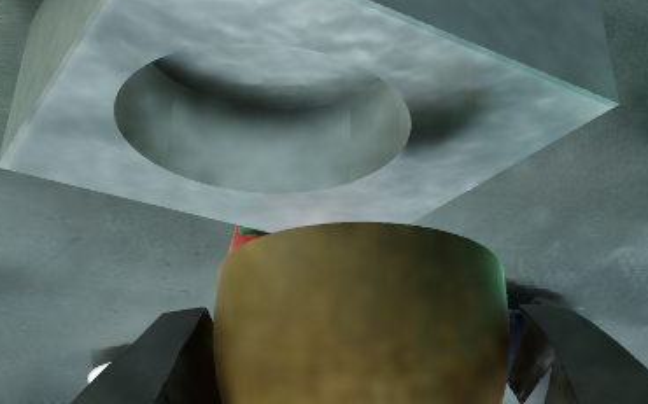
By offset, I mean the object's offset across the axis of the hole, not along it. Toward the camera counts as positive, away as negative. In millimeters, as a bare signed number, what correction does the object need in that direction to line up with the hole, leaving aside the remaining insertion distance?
0.9
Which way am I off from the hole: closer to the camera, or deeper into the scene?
Deeper into the scene.
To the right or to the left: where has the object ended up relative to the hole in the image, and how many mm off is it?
To the right, 16.7 mm
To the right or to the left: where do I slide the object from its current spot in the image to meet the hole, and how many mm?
To the left, 16.7 mm
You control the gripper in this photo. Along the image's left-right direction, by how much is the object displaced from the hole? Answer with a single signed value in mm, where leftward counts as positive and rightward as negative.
-16.7 mm
